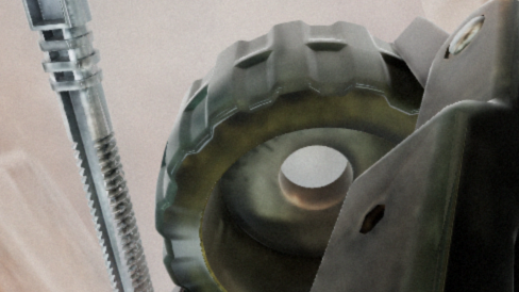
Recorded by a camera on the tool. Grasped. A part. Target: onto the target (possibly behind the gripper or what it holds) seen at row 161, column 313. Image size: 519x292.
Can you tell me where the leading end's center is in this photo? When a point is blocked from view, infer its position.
(313, 155)

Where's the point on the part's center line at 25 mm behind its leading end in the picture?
(321, 222)

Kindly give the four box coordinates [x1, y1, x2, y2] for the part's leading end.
[172, 18, 452, 267]

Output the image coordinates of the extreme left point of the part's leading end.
(172, 152)

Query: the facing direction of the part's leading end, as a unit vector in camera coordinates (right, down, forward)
[-0.01, -0.44, 0.90]

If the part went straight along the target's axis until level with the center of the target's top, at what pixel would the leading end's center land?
(313, 150)

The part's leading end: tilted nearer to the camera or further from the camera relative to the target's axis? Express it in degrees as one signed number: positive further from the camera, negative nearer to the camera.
-4

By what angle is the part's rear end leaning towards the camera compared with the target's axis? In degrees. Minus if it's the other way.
-4

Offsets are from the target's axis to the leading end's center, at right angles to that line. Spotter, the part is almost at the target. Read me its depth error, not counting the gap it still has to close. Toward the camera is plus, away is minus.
+3 mm

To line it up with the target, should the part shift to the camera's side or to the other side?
the other side

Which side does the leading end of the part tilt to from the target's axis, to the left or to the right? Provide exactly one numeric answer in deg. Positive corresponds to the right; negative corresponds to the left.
-5

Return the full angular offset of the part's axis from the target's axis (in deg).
7 deg
